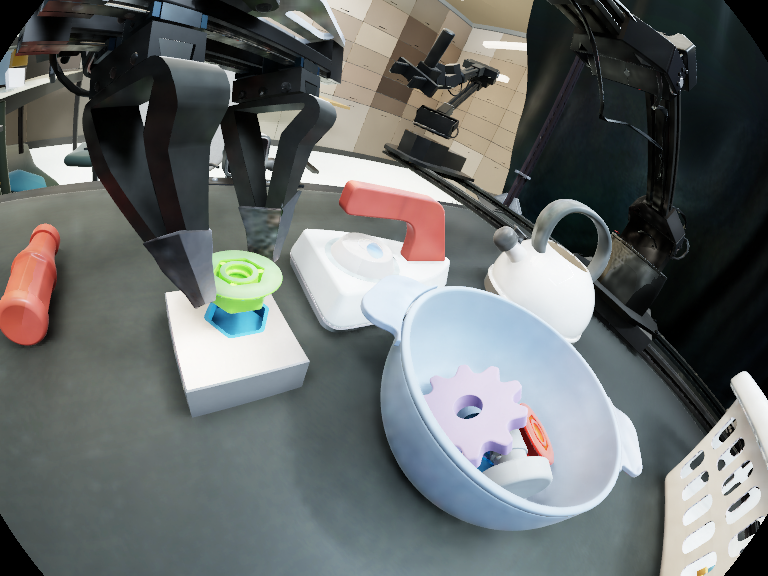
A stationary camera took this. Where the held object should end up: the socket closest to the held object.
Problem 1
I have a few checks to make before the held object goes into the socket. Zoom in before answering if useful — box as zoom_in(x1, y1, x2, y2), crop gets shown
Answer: zoom_in(150, 270, 270, 390)
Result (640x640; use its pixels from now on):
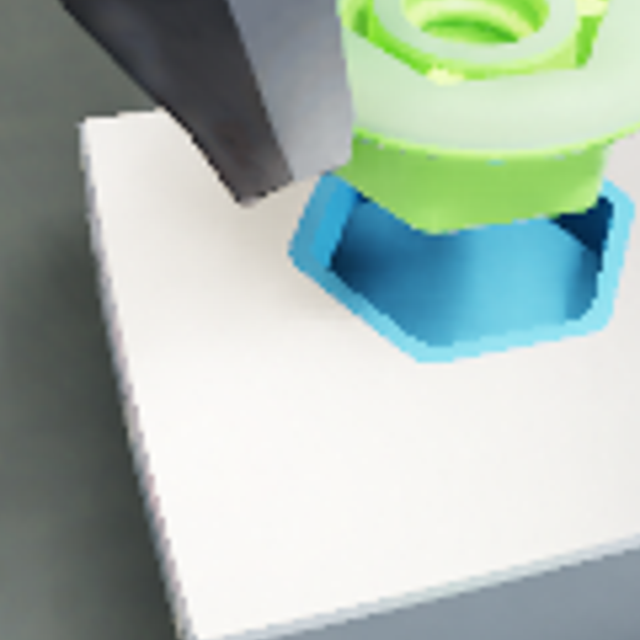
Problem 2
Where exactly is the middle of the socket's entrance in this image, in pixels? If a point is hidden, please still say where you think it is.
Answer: [465, 227]
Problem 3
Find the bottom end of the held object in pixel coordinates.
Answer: [465, 133]
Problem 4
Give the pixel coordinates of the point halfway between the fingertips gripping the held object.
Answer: [460, 83]
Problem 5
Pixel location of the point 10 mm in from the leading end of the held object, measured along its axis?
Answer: [473, 25]
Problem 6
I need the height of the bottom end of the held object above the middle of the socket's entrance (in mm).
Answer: 13
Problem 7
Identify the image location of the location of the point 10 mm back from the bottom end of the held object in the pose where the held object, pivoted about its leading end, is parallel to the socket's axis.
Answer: [475, 33]
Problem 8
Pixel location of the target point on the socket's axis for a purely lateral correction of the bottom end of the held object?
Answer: [475, 113]
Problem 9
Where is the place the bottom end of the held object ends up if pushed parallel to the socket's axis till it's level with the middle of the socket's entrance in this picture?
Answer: [456, 247]
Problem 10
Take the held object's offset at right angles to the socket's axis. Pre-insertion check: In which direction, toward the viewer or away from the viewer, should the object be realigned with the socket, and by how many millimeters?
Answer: Away from the viewer, 2 mm
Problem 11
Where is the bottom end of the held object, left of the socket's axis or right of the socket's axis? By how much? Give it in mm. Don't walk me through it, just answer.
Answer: 1 mm left
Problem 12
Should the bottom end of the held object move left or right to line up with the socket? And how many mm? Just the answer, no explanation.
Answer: 1 mm right
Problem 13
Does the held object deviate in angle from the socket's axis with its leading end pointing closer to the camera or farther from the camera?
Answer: Closer
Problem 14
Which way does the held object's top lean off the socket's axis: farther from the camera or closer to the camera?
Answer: Farther
